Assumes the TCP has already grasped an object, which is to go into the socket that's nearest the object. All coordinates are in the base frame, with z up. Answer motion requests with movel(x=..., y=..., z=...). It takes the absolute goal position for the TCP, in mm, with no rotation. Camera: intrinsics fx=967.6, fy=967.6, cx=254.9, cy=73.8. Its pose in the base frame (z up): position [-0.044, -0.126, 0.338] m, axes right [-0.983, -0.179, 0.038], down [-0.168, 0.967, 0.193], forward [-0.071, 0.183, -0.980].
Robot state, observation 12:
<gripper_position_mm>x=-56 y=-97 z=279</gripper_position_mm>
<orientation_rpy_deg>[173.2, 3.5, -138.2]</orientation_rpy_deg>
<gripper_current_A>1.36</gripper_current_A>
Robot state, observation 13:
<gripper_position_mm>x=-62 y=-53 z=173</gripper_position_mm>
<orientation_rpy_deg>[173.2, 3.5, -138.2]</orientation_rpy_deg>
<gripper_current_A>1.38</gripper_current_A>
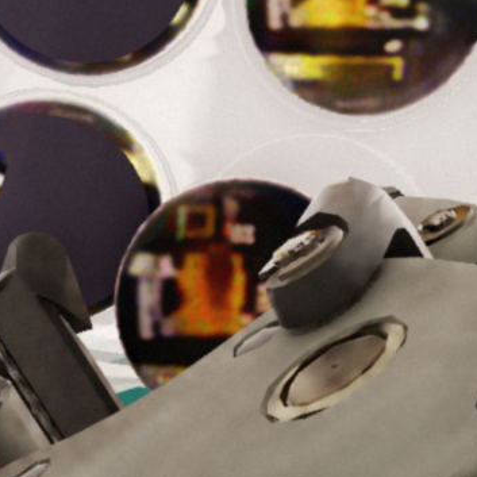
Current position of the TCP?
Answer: x=-62 y=-53 z=173
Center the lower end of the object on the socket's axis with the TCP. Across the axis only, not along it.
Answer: movel(x=-75, y=-58, z=173)
